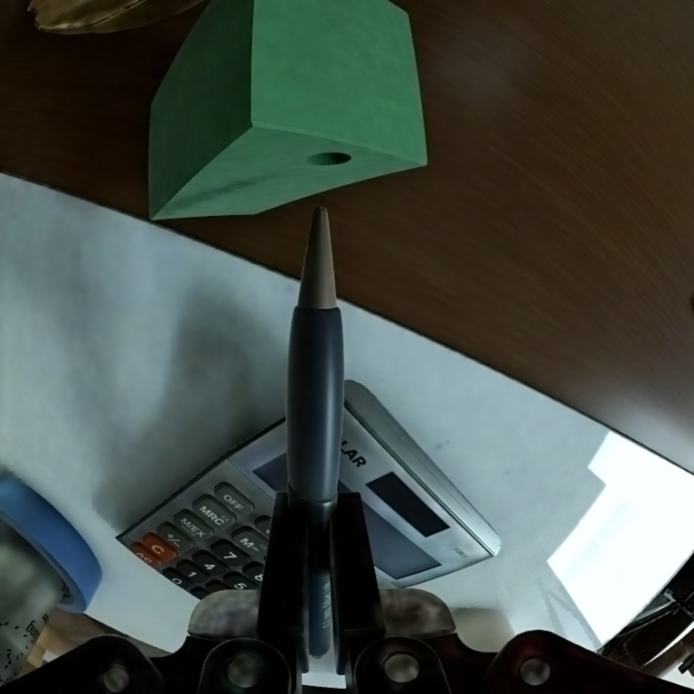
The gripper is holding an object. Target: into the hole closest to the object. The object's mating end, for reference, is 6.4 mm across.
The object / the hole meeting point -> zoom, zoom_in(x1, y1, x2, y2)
zoom_in(210, 110, 520, 420)
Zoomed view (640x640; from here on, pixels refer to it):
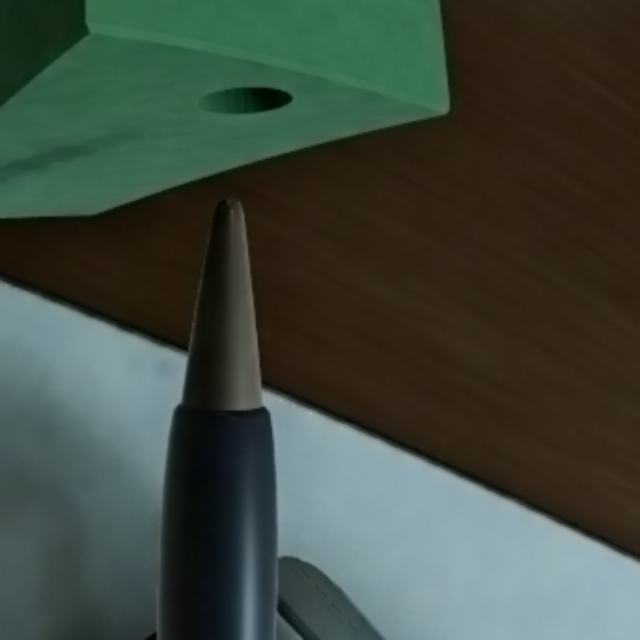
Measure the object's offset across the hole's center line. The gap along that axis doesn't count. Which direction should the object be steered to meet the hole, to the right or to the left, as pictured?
It should be steered to the right.
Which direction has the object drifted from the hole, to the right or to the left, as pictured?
It has drifted to the left.
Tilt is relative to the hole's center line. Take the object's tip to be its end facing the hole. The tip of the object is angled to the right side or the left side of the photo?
It is angled to the right side.
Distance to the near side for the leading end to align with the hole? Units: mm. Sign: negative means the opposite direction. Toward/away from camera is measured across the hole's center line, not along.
3
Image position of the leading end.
(229, 198)
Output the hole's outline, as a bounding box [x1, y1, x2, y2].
[196, 87, 292, 114]
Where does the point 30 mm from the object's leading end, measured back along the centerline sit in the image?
(213, 561)
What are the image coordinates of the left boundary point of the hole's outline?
(196, 104)
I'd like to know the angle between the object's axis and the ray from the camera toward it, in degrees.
82 deg
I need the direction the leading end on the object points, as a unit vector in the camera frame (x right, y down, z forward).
[0.06, -0.96, -0.26]
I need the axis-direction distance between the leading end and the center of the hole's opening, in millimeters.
7 mm
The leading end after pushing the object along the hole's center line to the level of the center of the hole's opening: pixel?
(224, 111)
